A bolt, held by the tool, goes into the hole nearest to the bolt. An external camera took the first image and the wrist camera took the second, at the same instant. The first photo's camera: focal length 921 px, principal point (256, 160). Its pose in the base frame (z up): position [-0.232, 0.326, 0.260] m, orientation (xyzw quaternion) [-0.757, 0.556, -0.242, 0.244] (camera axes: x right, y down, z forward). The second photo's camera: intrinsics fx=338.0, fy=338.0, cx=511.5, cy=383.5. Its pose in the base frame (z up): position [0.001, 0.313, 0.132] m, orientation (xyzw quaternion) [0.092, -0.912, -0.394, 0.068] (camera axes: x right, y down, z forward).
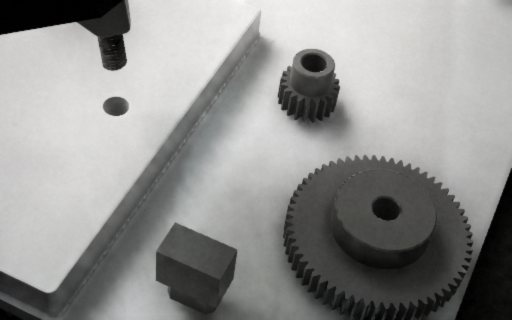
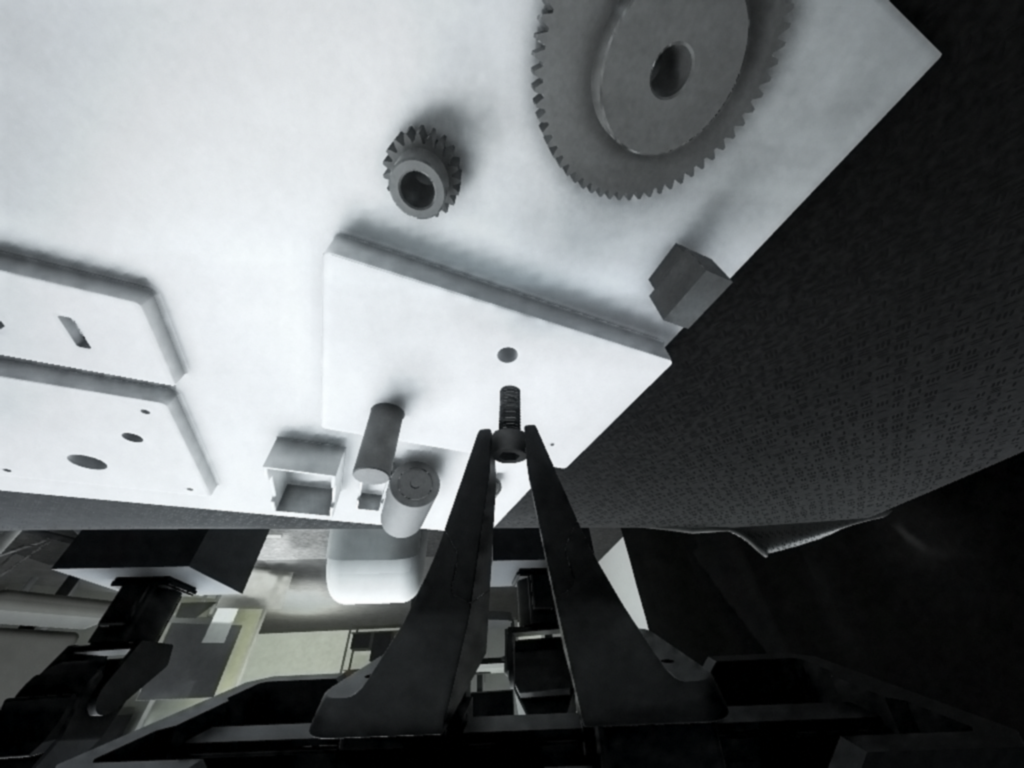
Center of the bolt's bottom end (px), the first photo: (114, 63)
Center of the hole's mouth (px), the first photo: (116, 106)
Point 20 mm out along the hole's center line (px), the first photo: (114, 65)
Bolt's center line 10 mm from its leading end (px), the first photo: (110, 39)
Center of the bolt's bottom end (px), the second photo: (510, 390)
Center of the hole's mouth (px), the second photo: (507, 355)
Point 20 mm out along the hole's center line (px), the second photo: (509, 388)
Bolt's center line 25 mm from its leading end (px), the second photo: (509, 448)
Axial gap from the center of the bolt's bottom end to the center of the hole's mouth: 2.1 cm
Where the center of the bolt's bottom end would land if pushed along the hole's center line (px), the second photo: (507, 355)
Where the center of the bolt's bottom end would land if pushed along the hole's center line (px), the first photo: (116, 106)

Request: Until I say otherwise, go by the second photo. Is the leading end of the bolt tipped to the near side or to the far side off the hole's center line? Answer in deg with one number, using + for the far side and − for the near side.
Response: -7

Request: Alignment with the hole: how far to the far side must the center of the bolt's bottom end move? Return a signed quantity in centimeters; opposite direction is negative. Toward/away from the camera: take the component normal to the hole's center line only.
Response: 0.0

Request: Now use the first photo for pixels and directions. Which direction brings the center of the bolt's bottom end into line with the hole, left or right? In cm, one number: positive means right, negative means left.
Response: 0.0

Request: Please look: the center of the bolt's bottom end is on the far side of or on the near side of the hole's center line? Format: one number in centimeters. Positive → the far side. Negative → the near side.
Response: 0.0

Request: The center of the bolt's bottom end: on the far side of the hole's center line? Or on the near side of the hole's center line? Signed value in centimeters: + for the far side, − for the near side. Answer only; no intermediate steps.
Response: 0.0
